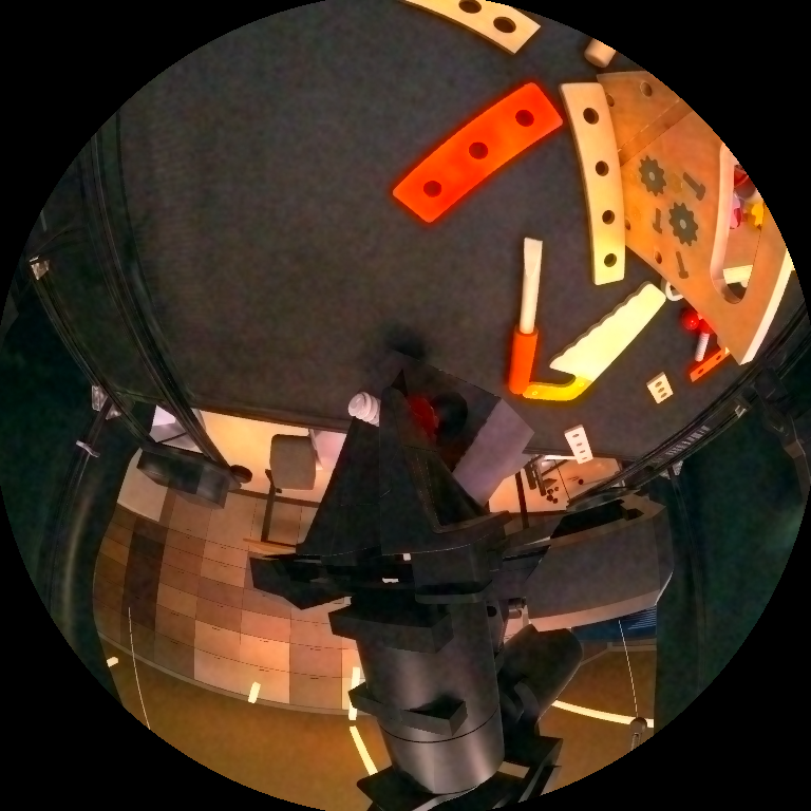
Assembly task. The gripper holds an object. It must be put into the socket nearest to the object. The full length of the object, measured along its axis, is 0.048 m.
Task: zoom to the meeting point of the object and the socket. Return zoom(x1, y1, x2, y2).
zoom(280, 350, 510, 580)
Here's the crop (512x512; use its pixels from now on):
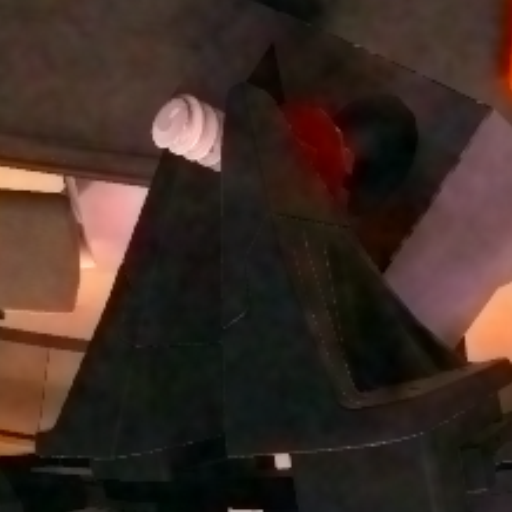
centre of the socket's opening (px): (359, 153)
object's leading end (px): (309, 183)
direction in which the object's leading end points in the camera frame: [0.59, 0.32, 0.74]
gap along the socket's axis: 7.1 mm
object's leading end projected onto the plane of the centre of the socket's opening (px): (328, 193)
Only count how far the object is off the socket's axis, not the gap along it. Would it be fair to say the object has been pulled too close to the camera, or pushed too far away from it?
pushed
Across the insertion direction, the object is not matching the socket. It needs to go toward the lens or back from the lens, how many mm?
Toward the lens, 2.2 mm.
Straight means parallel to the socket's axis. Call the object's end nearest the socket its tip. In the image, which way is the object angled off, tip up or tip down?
Tip up
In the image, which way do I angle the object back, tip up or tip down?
Tip down
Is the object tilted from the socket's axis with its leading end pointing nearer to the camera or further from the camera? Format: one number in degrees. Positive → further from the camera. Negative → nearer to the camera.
12
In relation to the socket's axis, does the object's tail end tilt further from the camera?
no
